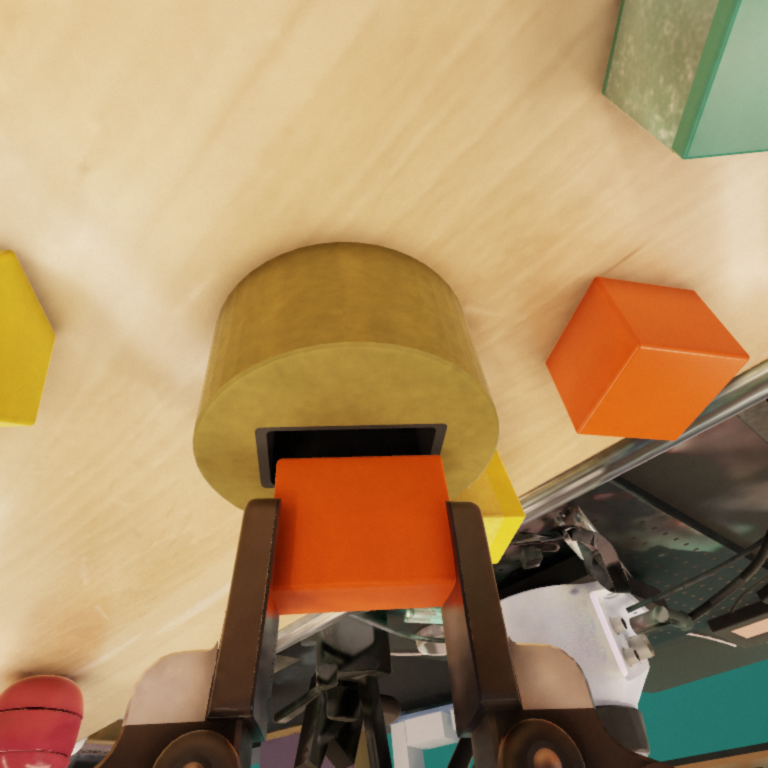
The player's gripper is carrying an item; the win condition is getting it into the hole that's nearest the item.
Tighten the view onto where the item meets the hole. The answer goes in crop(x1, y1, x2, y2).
crop(190, 330, 530, 670)
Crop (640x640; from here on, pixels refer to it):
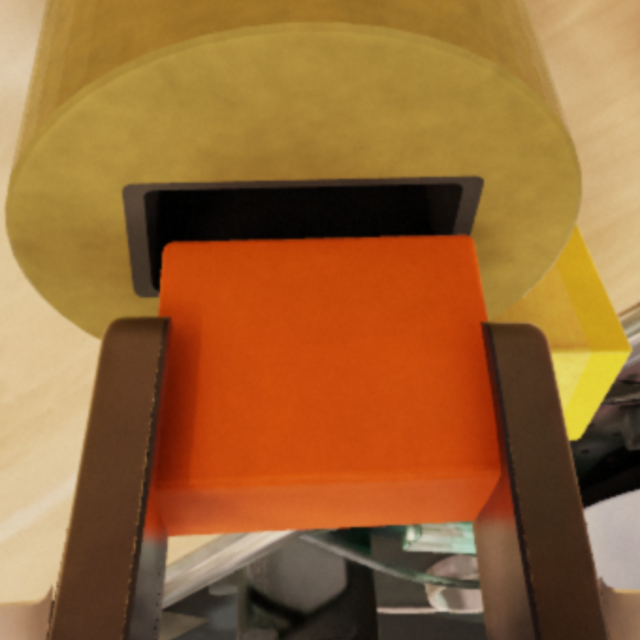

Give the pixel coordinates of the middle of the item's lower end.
[317, 281]

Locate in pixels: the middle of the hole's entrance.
[302, 239]

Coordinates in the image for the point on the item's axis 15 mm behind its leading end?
[322, 391]

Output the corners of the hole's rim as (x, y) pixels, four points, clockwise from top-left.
[139, 190], [464, 183], [441, 281], [153, 291]

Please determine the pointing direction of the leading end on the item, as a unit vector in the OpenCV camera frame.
[-0.07, -0.70, 0.71]

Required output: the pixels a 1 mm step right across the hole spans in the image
7.9

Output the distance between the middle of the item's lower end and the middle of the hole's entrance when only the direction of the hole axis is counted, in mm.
5.0

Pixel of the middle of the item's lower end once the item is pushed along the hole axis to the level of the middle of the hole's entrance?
[315, 248]

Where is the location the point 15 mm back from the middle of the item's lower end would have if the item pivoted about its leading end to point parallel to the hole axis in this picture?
[325, 392]

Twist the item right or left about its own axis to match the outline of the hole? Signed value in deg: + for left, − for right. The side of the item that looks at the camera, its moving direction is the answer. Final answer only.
-1

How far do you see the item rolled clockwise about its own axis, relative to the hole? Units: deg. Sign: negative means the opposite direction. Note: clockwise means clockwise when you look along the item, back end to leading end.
-1

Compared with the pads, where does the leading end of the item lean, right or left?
Left

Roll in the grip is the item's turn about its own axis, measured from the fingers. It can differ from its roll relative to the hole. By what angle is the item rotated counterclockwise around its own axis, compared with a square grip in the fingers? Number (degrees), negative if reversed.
2

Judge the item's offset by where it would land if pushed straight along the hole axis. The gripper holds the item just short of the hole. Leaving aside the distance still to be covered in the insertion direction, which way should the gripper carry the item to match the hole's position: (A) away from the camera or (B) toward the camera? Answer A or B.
B

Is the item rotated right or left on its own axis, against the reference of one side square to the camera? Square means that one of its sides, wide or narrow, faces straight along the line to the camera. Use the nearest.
Right
